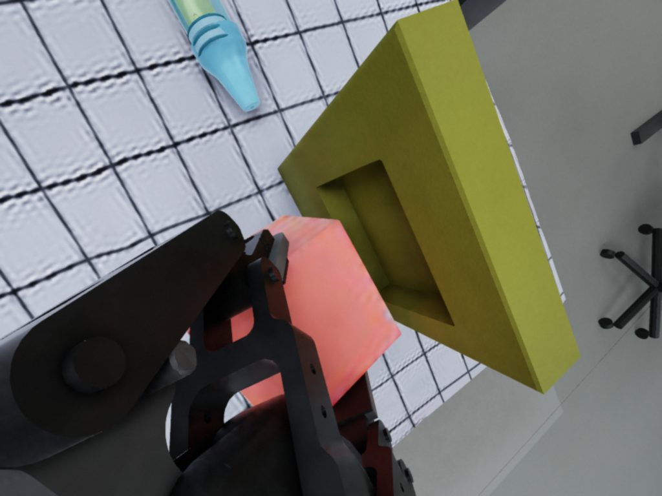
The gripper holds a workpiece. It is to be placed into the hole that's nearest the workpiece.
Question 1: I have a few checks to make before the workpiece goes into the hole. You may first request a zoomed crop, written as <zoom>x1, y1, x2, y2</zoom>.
<zoom>210, 160, 510, 460</zoom>
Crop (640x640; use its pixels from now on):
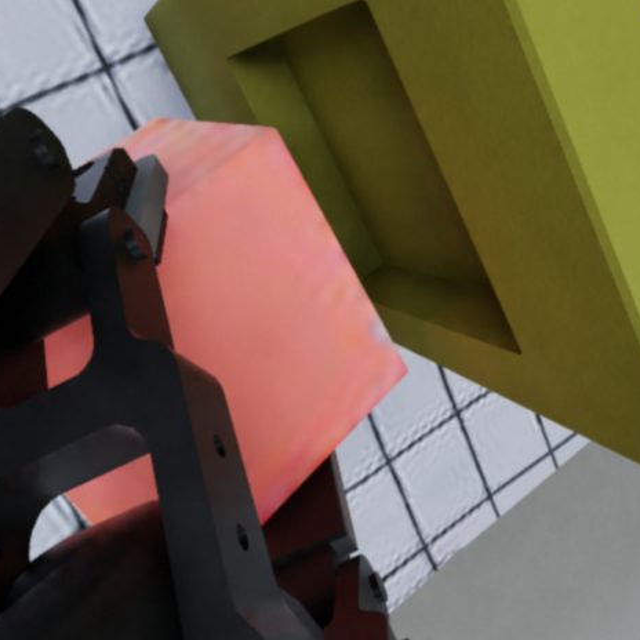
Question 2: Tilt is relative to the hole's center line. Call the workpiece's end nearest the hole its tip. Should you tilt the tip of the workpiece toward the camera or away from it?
toward
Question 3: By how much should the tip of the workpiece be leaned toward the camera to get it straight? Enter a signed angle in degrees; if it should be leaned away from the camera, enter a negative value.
3°
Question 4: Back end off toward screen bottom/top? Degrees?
Toward screen bottom, 7°
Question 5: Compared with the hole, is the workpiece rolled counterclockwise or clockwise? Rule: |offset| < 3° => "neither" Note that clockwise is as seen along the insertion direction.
clockwise
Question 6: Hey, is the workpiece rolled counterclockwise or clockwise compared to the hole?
clockwise
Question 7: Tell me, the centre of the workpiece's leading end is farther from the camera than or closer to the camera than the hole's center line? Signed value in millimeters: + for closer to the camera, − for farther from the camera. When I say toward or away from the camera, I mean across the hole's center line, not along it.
-29.2
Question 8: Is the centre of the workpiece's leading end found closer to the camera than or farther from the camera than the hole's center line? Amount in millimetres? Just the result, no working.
29.2 mm farther
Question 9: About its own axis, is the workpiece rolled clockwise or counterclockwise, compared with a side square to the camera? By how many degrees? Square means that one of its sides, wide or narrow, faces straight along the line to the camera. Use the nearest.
27° clockwise
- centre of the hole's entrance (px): (349,184)
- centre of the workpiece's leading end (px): (272,233)
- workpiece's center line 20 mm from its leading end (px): (213,281)
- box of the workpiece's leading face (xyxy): [156, 116, 415, 378]
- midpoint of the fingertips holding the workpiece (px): (209,317)
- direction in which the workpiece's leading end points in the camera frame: [0.75, -0.57, 0.34]
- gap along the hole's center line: 13.3 mm
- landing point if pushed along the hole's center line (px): (312,208)
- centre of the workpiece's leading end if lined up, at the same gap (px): (301,214)
